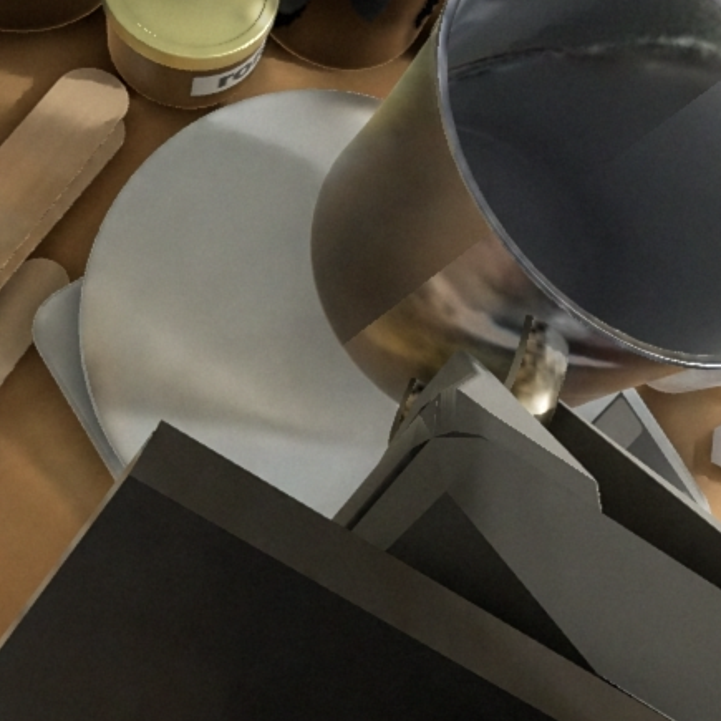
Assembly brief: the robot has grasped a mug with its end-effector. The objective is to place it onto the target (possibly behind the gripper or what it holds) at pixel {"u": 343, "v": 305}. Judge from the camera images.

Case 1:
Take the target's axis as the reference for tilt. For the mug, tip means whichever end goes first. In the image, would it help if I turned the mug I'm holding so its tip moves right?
Yes
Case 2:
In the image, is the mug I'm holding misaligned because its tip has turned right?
No
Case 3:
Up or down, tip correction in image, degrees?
Up 7°
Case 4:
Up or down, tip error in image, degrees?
Down 7°
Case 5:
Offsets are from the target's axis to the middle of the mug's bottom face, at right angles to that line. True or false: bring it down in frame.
True
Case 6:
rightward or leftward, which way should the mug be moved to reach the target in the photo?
leftward
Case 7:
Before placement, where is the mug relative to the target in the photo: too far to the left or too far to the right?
It's too far to the right.
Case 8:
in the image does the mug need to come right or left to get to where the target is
left
